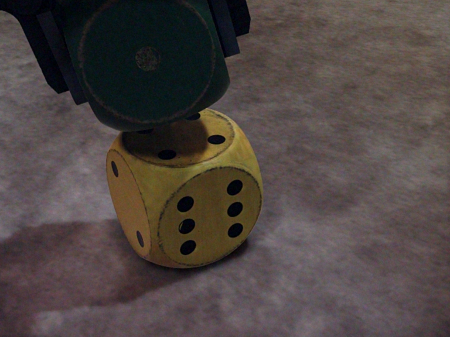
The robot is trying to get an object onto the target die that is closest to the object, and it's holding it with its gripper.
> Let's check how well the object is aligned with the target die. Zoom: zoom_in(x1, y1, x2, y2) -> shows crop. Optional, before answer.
zoom_in(70, 0, 330, 260)
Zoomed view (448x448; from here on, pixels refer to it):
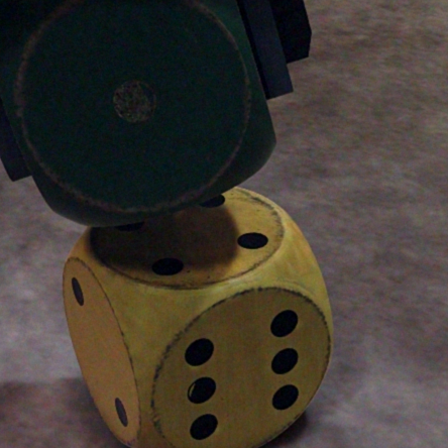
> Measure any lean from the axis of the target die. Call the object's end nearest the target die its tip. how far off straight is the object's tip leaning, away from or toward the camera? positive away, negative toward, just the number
-13°
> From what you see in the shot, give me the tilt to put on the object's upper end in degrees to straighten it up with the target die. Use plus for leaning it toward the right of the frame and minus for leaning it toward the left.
14°
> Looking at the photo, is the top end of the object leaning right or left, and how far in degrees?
Left, 14°
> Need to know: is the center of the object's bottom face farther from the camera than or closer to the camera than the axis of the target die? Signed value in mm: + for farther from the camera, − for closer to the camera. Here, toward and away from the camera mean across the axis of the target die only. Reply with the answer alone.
-2.0
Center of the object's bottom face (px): (170, 182)
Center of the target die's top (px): (190, 231)
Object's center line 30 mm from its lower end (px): (125, 52)
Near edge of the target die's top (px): (194, 291)
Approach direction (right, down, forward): [0.02, 0.83, 0.56]
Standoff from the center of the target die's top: 14.2 mm
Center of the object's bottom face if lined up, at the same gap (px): (186, 177)
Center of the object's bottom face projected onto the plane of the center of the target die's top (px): (174, 237)
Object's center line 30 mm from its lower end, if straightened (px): (161, 55)
